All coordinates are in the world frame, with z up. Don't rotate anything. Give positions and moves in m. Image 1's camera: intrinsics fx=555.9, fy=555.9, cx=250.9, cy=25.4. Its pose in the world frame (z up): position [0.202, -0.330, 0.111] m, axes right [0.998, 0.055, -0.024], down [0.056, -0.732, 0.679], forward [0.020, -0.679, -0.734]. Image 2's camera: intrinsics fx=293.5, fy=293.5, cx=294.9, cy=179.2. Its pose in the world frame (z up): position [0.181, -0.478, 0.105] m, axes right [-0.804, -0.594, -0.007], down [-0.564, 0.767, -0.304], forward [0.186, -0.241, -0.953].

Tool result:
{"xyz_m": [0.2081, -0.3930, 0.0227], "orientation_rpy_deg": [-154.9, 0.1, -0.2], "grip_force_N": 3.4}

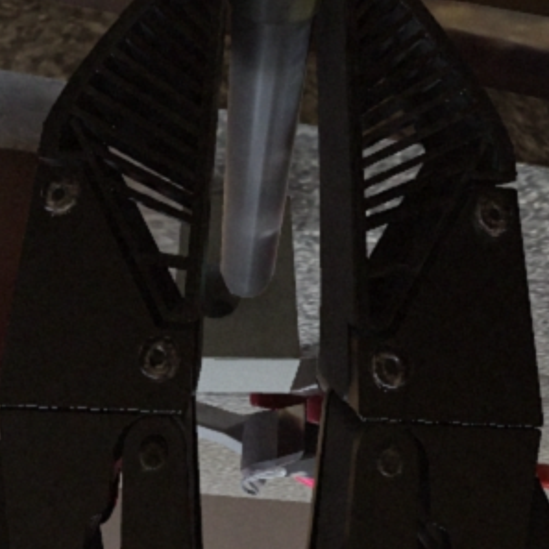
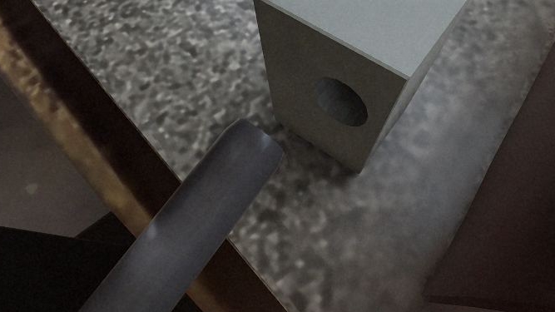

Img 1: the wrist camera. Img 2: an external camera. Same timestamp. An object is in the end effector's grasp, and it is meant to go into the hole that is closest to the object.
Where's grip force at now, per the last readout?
3.4 N
